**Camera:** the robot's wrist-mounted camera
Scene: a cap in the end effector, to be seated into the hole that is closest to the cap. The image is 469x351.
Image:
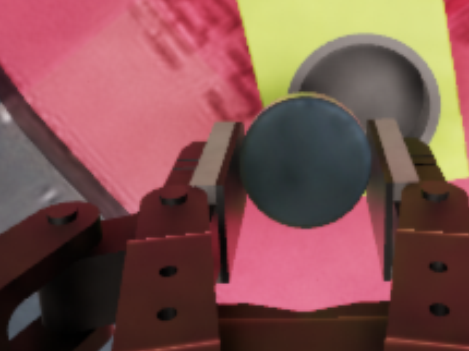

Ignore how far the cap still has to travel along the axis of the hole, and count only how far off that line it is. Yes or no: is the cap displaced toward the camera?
No

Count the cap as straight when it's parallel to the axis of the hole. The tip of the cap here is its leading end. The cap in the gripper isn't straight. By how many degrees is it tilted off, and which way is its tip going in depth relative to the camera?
15°, tip away from the camera

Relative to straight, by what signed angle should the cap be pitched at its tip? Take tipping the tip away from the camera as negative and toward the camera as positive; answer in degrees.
+15°

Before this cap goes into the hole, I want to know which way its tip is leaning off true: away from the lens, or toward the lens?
Away from the lens

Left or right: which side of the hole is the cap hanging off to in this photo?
left

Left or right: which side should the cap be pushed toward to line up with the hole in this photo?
right

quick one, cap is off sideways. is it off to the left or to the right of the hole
to the left
